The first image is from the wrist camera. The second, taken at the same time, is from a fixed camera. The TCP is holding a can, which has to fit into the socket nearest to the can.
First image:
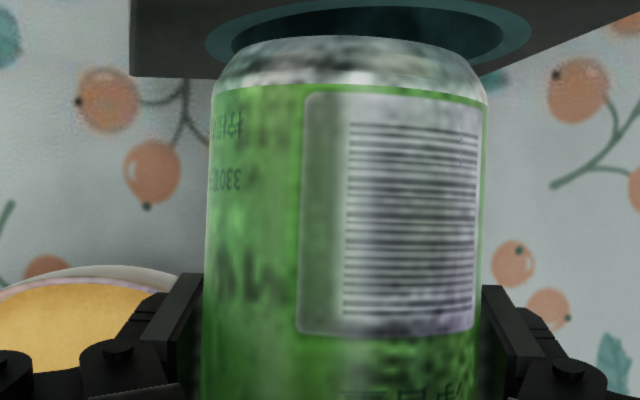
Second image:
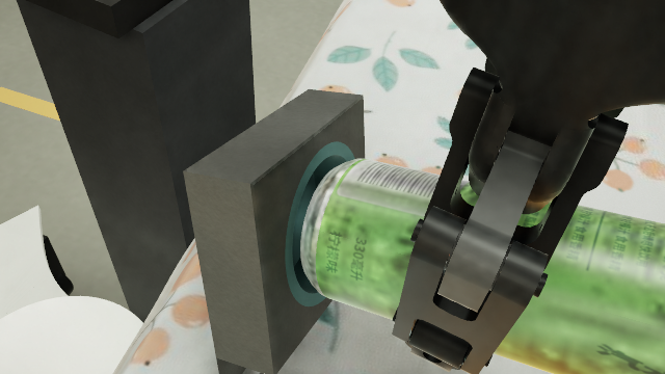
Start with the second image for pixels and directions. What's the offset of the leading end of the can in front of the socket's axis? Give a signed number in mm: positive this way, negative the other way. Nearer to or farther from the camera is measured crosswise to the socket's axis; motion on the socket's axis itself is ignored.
+6.3

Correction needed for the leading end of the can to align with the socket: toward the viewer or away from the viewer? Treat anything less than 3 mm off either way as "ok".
away

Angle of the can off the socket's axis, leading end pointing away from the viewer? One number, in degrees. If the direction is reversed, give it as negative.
+1.5

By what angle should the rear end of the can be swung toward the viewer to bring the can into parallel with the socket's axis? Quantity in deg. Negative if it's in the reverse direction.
-1.5

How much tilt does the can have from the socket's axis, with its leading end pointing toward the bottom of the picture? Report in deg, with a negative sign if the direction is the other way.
-3.5

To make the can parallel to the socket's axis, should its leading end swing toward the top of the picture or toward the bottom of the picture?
down
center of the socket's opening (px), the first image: (365, 47)
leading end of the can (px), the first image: (350, 63)
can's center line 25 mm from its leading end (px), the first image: (345, 181)
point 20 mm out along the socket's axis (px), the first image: (367, 138)
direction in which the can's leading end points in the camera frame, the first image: [0.04, -1.00, 0.01]
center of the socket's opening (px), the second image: (326, 224)
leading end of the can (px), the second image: (331, 223)
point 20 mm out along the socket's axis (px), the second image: (371, 233)
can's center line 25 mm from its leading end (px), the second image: (387, 239)
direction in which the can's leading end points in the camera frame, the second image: [-0.87, -0.21, 0.43]
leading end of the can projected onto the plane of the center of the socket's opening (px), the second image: (321, 221)
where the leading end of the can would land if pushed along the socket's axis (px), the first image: (350, 41)

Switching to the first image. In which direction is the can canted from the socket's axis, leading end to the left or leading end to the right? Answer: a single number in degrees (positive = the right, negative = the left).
+3.7

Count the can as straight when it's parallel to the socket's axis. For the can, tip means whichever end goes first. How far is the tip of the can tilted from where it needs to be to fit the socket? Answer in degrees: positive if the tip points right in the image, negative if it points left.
+3.7°

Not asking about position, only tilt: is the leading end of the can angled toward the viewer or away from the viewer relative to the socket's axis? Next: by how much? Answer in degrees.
0.9° toward

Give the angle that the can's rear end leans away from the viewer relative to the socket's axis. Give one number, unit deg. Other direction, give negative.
+0.9
